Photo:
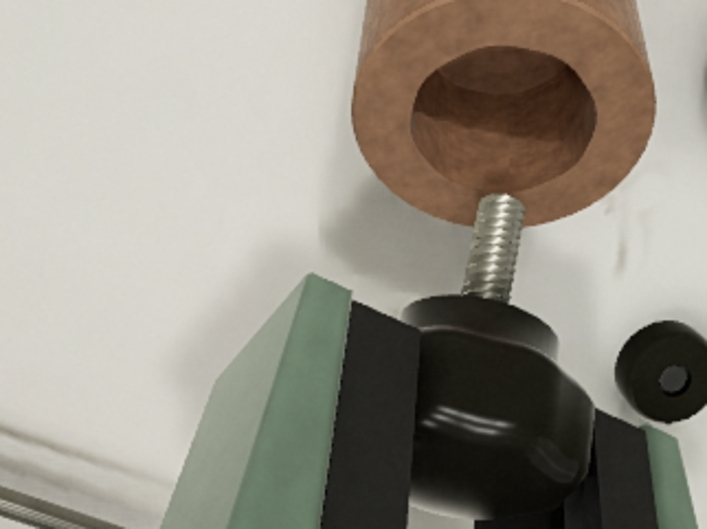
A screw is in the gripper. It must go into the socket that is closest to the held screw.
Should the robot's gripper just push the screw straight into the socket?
Not yet. Tilt the screw's tail end 10 deg right and 11 deg toward the camera, pivoting on its leading end. Shift the screw 3 mm toward the camera. Then push it straight in.
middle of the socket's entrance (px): (503, 124)
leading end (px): (501, 208)
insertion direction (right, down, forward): [0.01, -0.72, 0.70]
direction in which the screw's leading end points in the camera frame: [0.17, -0.83, 0.53]
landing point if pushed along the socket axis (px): (500, 140)
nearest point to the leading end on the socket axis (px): (505, 191)
